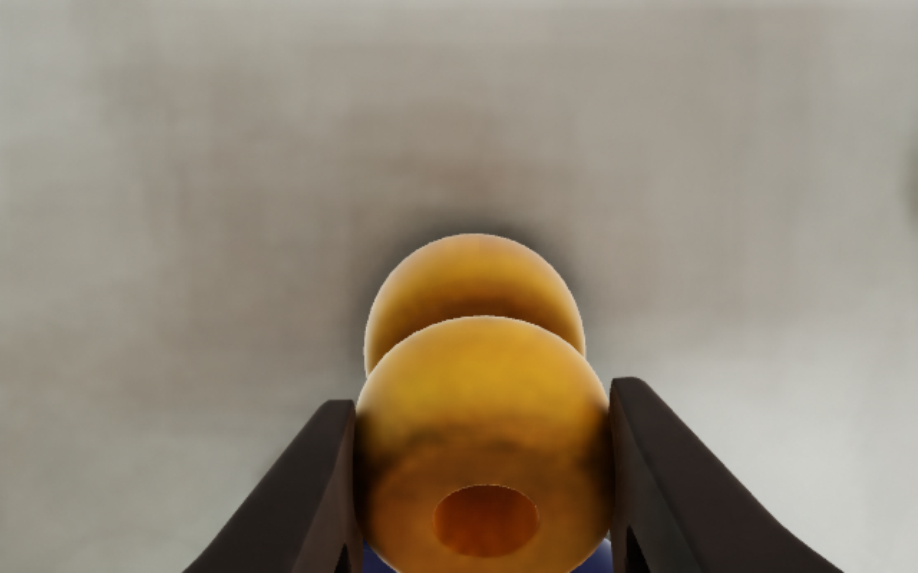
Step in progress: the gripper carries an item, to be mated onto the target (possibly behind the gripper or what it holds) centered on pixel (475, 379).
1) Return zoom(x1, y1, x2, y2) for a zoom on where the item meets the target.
zoom(240, 93, 720, 573)
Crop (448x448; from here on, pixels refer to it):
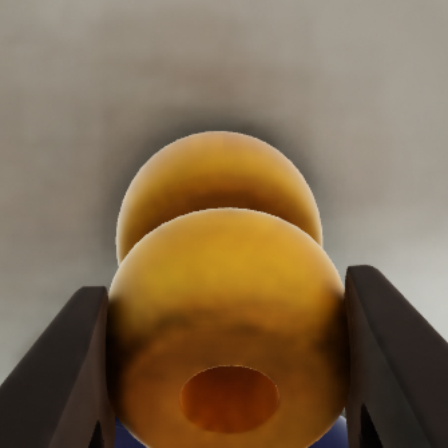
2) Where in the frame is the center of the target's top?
(220, 266)
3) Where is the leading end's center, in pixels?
(225, 284)
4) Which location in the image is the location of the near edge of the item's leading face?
(222, 200)
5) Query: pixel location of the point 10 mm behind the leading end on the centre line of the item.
(227, 344)
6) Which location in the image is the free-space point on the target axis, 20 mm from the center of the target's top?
(223, 346)
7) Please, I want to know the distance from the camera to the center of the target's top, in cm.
13.4 cm
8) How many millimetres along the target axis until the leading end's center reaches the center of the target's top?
10.5 mm
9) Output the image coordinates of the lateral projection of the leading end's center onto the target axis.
(221, 305)
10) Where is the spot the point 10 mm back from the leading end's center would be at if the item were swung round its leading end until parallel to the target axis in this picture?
(227, 326)
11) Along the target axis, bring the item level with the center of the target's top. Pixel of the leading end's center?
(223, 247)
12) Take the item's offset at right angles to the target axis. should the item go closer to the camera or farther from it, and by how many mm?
farther from the camera, 2.8 mm
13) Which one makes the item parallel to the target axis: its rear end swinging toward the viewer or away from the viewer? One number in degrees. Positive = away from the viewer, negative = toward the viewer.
-14
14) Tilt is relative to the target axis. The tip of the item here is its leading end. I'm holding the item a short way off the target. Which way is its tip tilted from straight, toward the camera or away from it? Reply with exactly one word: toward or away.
toward
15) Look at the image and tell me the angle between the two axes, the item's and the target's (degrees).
14
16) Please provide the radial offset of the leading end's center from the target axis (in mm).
2.9
